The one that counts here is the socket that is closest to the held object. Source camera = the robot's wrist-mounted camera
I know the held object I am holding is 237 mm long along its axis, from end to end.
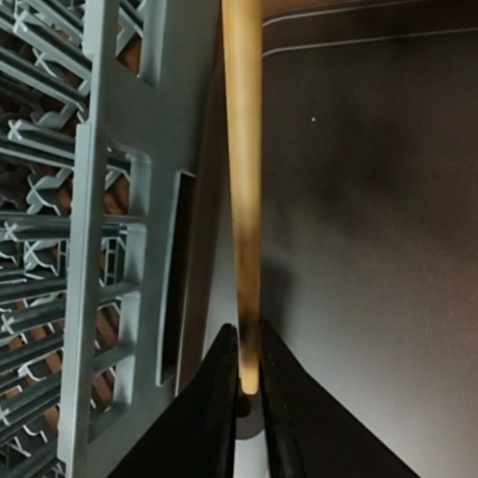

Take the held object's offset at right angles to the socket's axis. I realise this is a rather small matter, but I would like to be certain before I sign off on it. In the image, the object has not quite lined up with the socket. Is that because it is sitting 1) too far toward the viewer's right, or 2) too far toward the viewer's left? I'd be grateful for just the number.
1
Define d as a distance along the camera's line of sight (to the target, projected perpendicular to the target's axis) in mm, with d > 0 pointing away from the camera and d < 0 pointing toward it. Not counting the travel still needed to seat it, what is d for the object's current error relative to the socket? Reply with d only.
2.4
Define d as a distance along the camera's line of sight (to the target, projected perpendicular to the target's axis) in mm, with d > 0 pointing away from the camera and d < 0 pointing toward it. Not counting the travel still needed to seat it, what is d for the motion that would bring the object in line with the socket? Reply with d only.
-2.4
